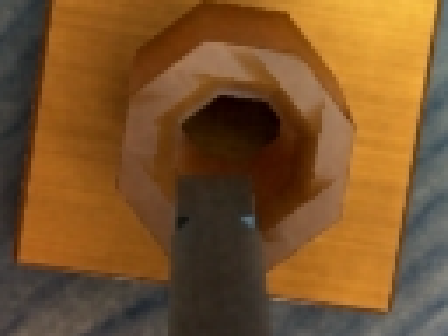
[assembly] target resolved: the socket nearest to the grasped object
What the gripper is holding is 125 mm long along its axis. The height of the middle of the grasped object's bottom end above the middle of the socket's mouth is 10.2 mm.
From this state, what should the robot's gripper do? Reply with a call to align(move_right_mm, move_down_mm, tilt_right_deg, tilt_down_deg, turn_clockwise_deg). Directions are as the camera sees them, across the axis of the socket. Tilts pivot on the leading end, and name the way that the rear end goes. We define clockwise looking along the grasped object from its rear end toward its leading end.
align(2.6, -2.2, 0, -4, 0)
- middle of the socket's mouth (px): (235,158)
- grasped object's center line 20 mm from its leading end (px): (217,269)
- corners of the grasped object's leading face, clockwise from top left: (180,171), (246,169), (247,231), (182,233)
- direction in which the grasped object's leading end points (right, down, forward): [-0.03, -0.19, 0.98]
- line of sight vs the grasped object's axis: 19 deg
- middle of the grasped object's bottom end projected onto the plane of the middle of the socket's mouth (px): (213,177)
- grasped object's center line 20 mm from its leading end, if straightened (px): (217,256)
